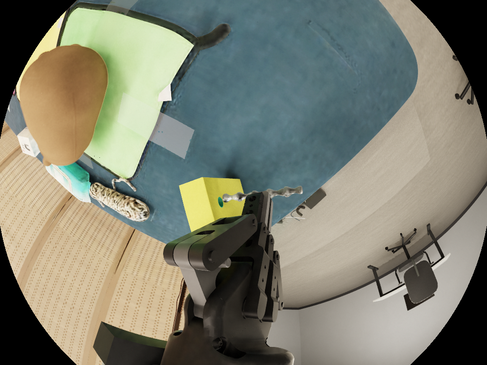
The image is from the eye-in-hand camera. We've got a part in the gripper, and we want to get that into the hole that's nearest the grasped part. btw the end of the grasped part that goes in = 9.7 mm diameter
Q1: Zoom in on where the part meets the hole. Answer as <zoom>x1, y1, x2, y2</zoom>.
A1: <zoom>180, 150, 280, 250</zoom>
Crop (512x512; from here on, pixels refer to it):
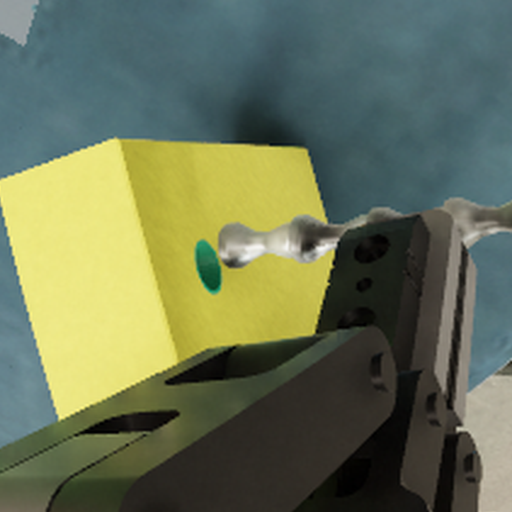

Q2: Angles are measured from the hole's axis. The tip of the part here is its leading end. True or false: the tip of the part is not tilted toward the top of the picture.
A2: False

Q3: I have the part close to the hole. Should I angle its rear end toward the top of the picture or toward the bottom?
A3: Top

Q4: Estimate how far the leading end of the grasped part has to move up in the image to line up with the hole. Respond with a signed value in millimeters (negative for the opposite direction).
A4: -3.1

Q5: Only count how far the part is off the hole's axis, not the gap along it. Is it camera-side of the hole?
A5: Yes.

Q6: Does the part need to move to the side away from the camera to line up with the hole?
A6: Yes

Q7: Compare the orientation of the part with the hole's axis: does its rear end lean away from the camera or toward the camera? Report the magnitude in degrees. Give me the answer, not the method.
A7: 12.2° toward

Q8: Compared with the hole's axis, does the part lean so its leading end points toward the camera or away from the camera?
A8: away

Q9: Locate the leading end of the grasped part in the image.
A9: (229, 246)

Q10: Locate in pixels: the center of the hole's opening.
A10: (208, 266)

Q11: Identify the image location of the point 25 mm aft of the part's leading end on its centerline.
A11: (331, 236)

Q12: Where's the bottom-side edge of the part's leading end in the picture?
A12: (233, 268)

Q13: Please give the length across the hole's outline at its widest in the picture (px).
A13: 49

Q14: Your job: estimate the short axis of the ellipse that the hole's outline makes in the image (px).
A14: 21

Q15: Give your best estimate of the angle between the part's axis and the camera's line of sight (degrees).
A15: 54.6

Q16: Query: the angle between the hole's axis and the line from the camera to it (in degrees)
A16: 64.7

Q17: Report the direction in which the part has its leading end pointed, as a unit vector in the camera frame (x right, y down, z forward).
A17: [-0.87, 0.13, 0.48]

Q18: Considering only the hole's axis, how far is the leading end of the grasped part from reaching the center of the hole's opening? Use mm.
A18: 7.4 mm

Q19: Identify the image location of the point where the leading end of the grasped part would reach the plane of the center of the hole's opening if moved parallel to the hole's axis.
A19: (199, 254)

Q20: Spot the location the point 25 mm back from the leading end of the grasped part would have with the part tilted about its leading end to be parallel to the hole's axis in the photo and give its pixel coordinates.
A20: (337, 215)

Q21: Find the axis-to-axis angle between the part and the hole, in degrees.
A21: 14.7
